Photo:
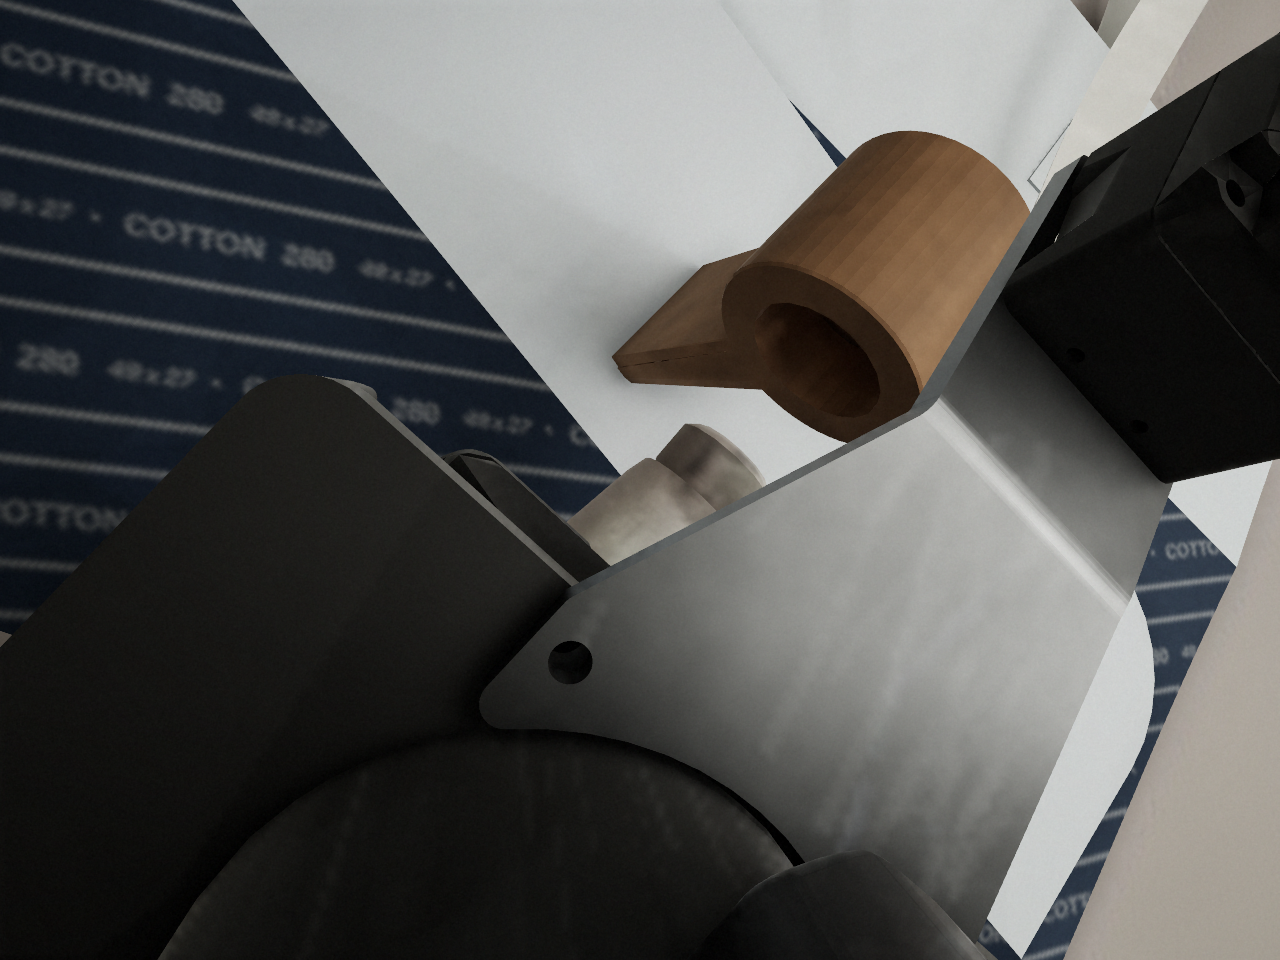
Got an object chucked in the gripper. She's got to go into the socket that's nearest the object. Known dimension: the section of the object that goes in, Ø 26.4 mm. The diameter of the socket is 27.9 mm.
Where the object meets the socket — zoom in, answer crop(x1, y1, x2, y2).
crop(550, 240, 890, 580)
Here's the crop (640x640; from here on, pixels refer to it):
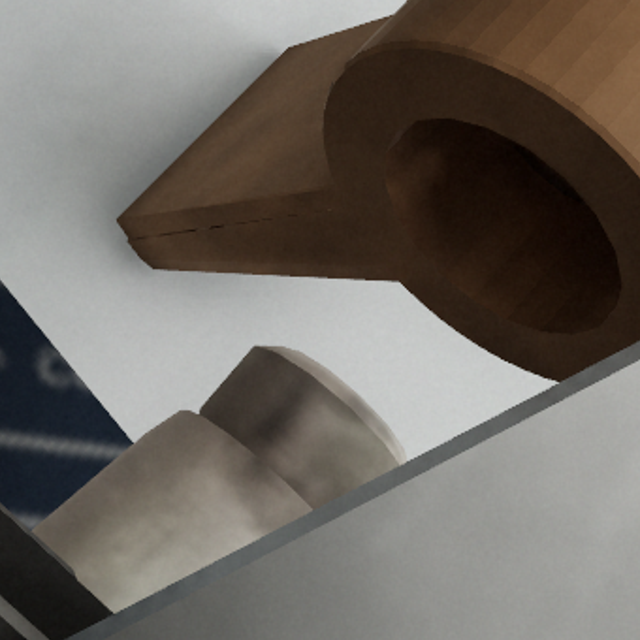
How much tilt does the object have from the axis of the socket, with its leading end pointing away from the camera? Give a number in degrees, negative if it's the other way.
-10
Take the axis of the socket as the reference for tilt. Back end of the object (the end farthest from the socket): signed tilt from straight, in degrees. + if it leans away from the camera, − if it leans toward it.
10°
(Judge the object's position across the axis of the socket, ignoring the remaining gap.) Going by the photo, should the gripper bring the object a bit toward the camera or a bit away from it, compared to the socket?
A bit toward the camera, 15.2 mm.
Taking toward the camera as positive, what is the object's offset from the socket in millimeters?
-15.2 mm
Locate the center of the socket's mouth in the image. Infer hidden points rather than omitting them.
[497, 230]
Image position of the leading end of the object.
[341, 407]
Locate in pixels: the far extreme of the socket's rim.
[451, 283]
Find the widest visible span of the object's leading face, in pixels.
201 px
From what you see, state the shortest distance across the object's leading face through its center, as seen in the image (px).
48 px
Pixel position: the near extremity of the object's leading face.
[357, 388]
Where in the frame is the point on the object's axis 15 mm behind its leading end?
[245, 511]
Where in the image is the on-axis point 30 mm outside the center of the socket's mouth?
[311, 441]
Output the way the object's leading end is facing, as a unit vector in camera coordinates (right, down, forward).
[0.68, -0.72, 0.14]
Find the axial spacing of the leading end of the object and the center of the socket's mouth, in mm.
18.9 mm
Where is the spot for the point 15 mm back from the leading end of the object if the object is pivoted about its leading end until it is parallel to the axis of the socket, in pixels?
[251, 509]
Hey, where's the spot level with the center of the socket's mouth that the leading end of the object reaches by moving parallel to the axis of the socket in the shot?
[447, 287]
